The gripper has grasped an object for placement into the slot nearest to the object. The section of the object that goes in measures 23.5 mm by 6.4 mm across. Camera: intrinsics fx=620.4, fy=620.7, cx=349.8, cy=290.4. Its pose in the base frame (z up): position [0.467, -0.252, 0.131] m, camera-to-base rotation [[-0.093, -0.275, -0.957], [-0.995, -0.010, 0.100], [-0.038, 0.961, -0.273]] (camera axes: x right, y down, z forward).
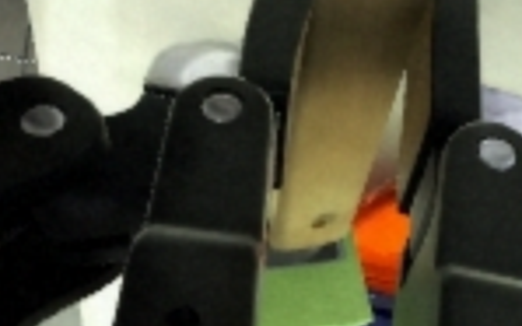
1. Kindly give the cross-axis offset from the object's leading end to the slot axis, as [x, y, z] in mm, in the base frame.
[-0.1, -0.2, 0.9]
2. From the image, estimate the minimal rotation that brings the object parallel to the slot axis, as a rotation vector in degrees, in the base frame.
[-1, -3, -11]
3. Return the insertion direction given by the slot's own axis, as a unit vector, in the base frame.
[-0.90, 0.43, 0.00]
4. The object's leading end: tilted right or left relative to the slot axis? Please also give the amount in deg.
11° right
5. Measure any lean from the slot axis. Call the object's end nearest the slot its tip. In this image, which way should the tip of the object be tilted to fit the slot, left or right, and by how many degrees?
Left, 11 degrees
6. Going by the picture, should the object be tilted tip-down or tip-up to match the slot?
tip-up
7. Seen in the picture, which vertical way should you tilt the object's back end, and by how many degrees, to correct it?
Down, 4°
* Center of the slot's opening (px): (298,250)
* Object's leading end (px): (306,238)
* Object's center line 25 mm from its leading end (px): (315,199)
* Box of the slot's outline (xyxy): [256, 234, 339, 268]
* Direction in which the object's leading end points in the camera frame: [-0.16, 0.32, 0.93]
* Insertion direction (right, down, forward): [-0.34, 0.24, 0.91]
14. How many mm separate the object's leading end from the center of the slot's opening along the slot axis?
Unclear from this far: probably 2 to 22 mm. A closer look would settle it.
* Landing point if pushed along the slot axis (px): (298,248)
